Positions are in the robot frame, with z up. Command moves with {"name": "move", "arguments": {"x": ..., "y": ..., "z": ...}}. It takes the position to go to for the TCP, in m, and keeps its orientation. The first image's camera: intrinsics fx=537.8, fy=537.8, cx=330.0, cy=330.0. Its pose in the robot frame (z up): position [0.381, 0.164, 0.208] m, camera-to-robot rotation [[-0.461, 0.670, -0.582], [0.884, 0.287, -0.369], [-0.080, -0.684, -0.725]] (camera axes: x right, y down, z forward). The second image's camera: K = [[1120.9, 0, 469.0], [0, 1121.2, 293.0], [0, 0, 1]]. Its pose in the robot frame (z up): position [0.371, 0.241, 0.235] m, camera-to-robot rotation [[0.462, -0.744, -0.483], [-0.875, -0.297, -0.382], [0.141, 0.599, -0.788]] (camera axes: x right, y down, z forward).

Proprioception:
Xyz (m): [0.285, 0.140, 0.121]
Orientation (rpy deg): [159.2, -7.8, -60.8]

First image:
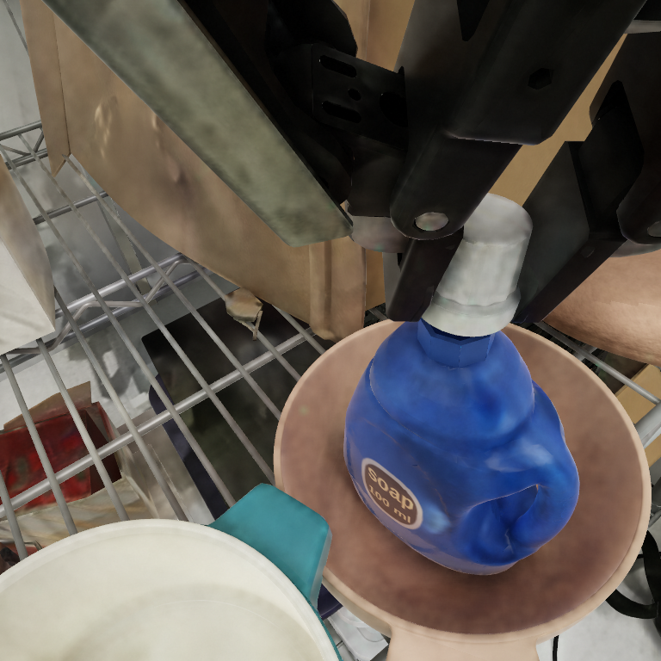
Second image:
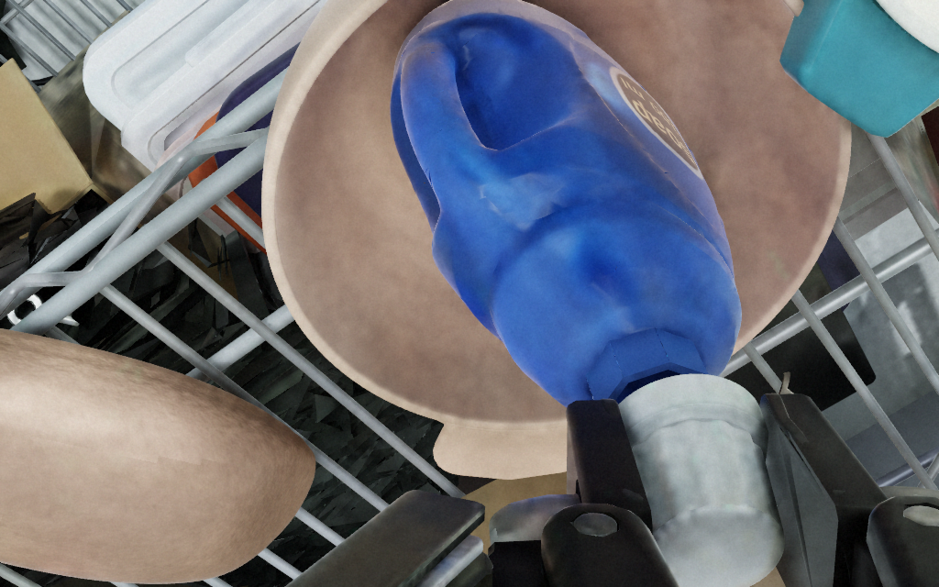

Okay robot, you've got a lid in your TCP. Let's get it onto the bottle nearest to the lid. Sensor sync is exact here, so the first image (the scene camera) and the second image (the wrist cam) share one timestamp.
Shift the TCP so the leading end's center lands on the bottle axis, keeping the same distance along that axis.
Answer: {"name": "move", "arguments": {"x": 0.281, "y": 0.139, "z": 0.121}}
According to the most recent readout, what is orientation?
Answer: [159.2, -7.8, -60.8]
